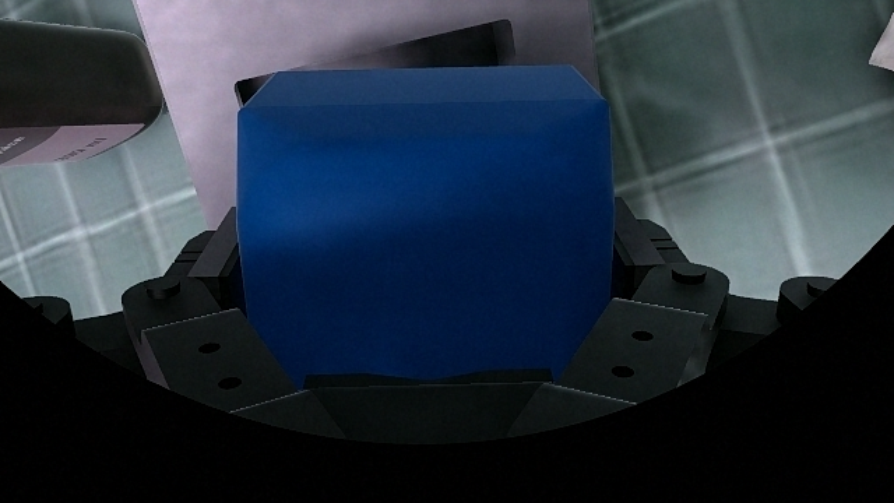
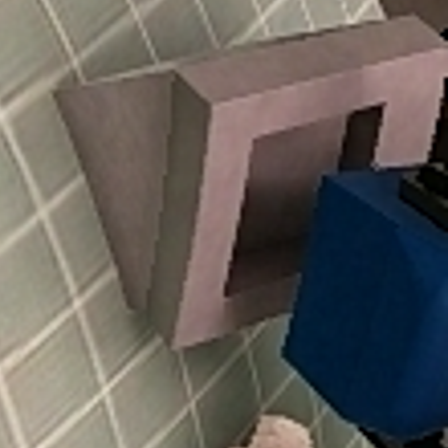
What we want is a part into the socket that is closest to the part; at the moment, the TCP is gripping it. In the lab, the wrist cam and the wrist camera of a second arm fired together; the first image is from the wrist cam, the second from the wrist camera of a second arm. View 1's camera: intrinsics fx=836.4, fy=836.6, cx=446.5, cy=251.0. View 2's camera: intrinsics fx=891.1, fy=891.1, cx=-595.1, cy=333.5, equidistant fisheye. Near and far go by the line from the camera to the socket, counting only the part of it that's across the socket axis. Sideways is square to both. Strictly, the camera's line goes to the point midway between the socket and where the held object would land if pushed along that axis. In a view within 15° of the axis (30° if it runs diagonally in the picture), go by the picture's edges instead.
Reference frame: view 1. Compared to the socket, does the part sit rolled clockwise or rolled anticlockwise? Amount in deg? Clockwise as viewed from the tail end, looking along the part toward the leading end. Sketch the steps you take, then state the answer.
Across its leading end, its midline runs from (285, 215) to (570, 208)
Matched to the socket, that would run from (289, 237) to (569, 185)
So it's rolled about 10° clockwise
So: 10° clockwise

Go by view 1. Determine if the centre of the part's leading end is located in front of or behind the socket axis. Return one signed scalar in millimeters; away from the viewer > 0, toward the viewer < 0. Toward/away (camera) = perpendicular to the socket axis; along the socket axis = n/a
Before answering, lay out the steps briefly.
View 1: leading end at (428, 211), socket at (403, 181)
View 2: leading end at (360, 259), socket at (306, 203)
Let g be the gap along the axis, d the offset away from view 1's camera, and s the offset to the right in view 1
s ≈ 1.4 mm
In view 1 it looks 8.6 mm out along the axis: 0.36 g + 0.93 d - 0.01 s = 8.6
In view 2 it looks 27.1 mm out along the axis: 0.83 g - 0.26 d + 0.48 s = 27.1
Solving: g = 31.0 mm, d = -2.7 mm
So: -2.7

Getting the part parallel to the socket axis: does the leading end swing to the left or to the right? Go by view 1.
left

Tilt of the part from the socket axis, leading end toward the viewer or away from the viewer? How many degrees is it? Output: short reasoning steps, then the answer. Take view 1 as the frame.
Leading end at (428, 211)
50 mm back along its center line: (429, 310)
If it were straight, that would be at (491, 313)
The difference has a component of 31.6 px toward the viewer
At about 5.11 px/mm, that's 31.6 / 5.11 = 6.2 mm
Its tail end leans asin(6.2 / 50) = 7° that way, so its leading end points away from the viewer
So: 7° away

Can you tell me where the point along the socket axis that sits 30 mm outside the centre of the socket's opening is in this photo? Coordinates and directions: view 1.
(428, 223)

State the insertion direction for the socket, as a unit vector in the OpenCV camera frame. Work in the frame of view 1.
[-0.23, -0.39, 0.89]

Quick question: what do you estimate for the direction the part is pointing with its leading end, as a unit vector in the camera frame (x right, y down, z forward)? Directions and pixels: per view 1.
[-0.02, -0.37, 0.93]

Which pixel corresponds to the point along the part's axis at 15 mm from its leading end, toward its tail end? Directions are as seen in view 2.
(387, 282)

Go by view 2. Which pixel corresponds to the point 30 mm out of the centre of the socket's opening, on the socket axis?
(353, 259)

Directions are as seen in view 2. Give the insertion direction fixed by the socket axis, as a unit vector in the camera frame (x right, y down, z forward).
[0.11, -0.68, 0.72]

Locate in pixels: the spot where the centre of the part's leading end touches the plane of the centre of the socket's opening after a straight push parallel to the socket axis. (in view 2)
(312, 202)

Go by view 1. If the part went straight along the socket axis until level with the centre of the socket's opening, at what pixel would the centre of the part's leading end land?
(402, 170)

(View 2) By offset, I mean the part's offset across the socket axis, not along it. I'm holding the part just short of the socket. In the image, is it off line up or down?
up

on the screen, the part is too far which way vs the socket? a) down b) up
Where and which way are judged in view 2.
b

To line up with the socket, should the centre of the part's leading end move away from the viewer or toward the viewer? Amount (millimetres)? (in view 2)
2.5 mm toward

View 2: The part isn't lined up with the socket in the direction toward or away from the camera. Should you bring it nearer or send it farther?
Nearer
